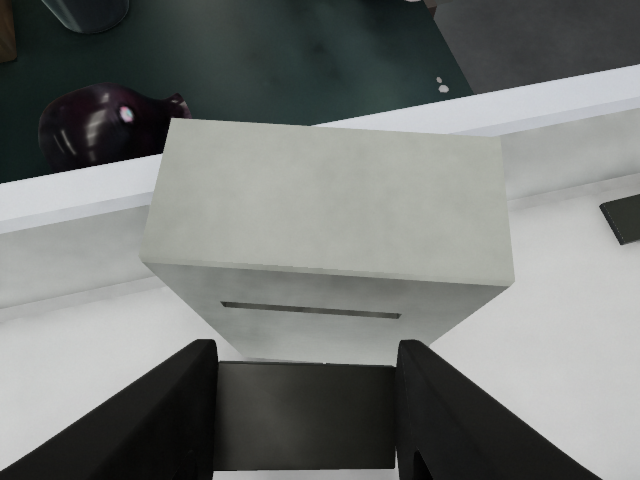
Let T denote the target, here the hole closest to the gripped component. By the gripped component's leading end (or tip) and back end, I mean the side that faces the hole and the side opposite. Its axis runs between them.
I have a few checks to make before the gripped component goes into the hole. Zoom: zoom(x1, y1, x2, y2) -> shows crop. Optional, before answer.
zoom(110, 100, 490, 480)
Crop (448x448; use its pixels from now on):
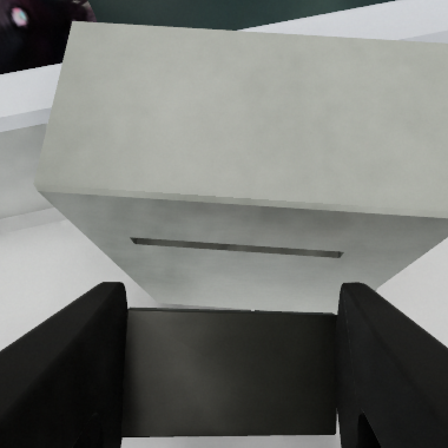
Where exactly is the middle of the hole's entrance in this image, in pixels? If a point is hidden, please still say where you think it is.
(236, 247)
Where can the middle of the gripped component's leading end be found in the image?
(235, 310)
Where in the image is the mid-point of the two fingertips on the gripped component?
(233, 320)
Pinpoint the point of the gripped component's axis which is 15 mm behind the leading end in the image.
(229, 431)
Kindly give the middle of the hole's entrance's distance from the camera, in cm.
7.4 cm
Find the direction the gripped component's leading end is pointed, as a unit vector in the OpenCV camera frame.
[0.05, -0.99, 0.16]
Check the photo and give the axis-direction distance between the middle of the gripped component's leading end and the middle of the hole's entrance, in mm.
8.5 mm
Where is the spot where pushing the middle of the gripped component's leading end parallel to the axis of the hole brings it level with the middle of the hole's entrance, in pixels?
(239, 248)
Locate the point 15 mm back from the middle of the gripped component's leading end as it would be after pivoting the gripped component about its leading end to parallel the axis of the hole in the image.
(225, 437)
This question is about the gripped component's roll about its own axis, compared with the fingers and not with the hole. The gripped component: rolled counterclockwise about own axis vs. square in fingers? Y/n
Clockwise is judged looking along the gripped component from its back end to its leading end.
no
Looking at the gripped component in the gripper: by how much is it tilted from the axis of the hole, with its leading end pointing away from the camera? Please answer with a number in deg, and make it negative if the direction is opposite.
-13
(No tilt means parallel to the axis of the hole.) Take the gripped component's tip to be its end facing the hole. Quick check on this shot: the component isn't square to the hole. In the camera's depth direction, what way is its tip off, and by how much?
Toward the camera, 13°
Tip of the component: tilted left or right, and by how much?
Left by 2°
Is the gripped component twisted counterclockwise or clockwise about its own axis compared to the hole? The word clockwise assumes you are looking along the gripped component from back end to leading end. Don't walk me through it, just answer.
clockwise
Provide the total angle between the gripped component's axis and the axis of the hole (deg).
13°
